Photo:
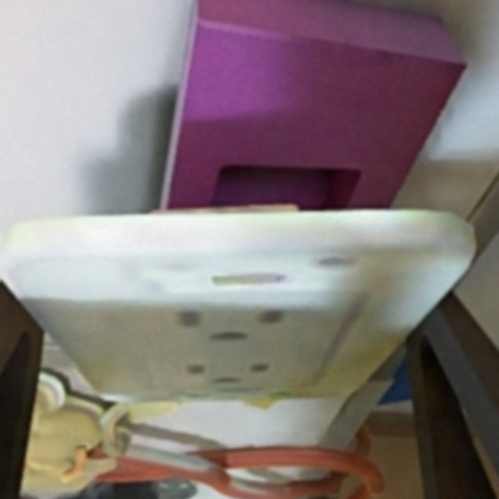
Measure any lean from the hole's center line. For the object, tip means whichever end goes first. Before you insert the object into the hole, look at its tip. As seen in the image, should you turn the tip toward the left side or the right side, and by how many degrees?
The left side, 5 degrees

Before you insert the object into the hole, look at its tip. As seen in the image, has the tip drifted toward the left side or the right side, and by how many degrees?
The right side, 5 degrees

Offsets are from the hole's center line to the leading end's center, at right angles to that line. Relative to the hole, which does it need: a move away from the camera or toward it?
away

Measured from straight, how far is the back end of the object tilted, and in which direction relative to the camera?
14°, away from the camera

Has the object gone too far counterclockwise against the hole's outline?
Yes

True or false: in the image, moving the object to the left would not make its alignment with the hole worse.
False

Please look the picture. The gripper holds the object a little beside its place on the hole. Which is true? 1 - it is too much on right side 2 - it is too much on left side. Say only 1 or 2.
2
